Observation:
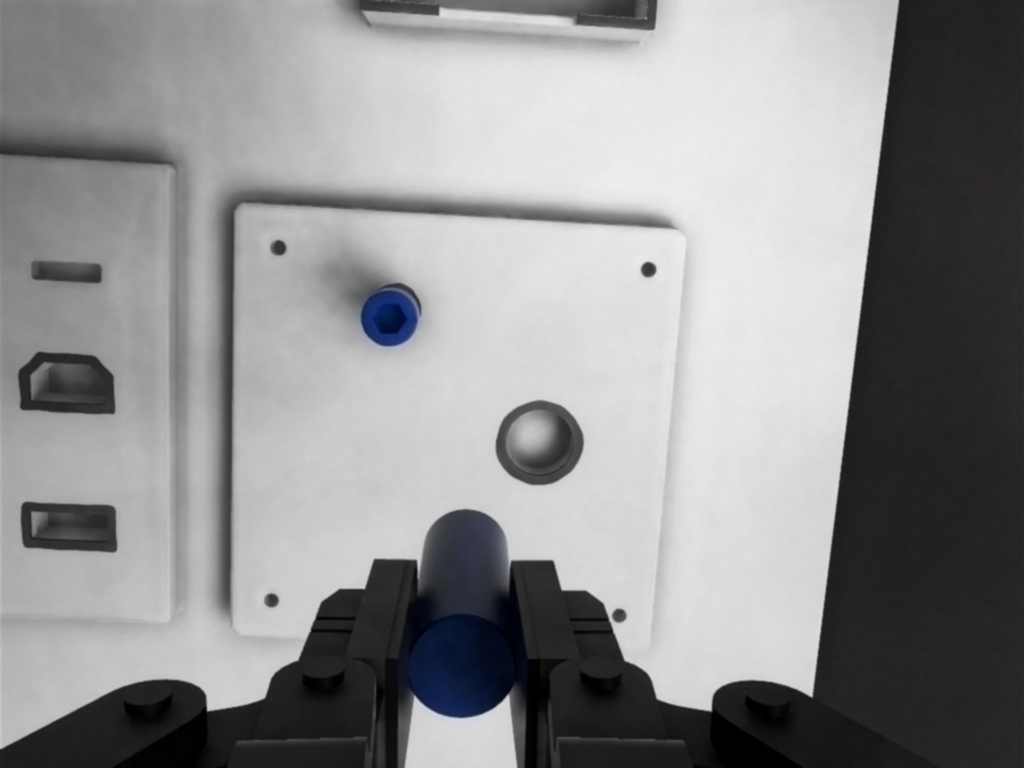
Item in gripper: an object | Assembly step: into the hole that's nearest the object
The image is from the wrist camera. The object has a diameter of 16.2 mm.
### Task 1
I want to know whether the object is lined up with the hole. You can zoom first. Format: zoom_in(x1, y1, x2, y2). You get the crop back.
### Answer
zoom_in(290, 300, 640, 650)
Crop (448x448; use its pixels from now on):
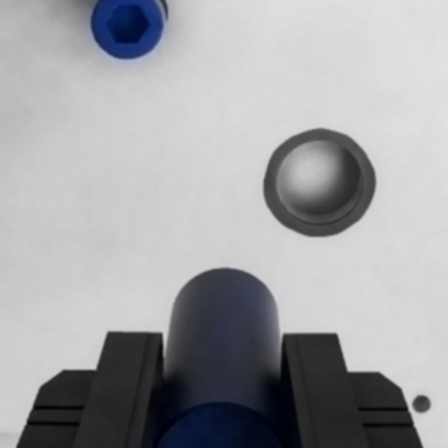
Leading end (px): [224, 318]
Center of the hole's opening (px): [319, 183]
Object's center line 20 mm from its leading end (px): [223, 370]
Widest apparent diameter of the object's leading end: 108 px
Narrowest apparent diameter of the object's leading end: 101 px
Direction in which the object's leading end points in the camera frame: [-0.03, -0.19, 0.98]
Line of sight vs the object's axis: 20 degrees
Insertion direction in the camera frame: [-0.03, -0.18, 0.98]
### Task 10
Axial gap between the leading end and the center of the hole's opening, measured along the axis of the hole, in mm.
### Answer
Unclear from nearly end-on: about 55 to 80 mm. A look from the side would settle it.
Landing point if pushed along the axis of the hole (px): [229, 214]
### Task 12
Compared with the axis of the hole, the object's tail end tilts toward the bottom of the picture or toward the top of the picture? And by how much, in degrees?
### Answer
0 degrees
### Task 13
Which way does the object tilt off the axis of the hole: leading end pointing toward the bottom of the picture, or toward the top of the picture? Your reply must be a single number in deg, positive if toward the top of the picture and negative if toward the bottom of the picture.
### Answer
0
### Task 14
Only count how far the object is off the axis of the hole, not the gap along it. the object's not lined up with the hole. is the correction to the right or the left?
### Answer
to the right
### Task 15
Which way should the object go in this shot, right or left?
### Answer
It should go right.
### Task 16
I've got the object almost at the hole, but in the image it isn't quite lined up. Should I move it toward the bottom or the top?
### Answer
top
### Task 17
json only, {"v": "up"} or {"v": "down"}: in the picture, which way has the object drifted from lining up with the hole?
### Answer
{"v": "down"}
